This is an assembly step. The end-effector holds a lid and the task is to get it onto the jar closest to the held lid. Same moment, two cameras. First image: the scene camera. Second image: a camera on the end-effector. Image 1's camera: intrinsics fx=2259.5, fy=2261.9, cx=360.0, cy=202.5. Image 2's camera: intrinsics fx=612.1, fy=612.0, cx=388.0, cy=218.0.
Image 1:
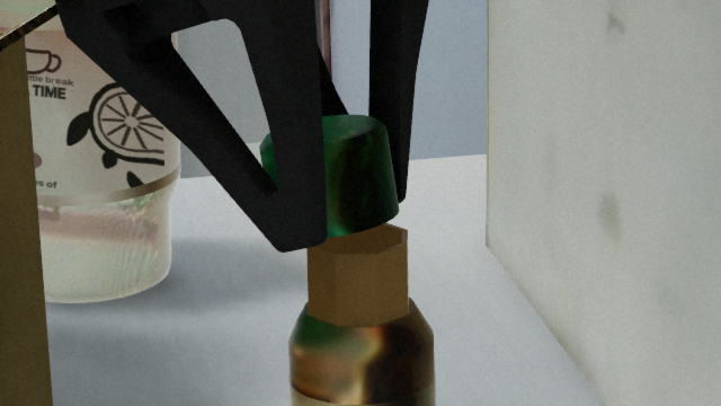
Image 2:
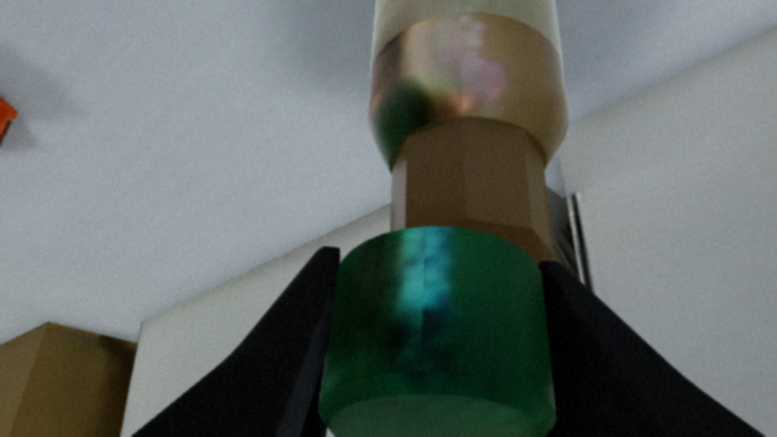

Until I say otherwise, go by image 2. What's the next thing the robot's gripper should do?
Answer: Swing the lid's back end 7° away from the camera, pivoting on its leading end. Move the lid 5.2 mm right and 3.0 mm away from the camera. Then slide it straight on.
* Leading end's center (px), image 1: (336, 218)
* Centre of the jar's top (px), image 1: (357, 236)
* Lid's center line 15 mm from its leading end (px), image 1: (327, 160)
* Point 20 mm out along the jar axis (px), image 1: (355, 160)
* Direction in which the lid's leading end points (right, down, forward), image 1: [0.14, 0.95, 0.27]
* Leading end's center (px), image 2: (438, 286)
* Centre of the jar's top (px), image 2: (470, 260)
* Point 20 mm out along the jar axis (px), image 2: (475, 381)
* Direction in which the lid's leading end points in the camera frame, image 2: [0.05, -0.79, 0.61]
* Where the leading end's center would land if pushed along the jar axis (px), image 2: (437, 252)
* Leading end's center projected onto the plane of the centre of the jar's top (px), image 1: (336, 241)
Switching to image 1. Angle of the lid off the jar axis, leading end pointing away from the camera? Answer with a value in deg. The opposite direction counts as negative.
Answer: -3
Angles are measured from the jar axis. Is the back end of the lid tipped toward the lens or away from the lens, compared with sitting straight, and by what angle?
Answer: Away from the lens, 3°
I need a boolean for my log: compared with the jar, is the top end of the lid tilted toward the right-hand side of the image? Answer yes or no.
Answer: no
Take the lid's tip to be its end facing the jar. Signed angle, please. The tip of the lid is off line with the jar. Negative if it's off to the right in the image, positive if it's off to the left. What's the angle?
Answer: -6°
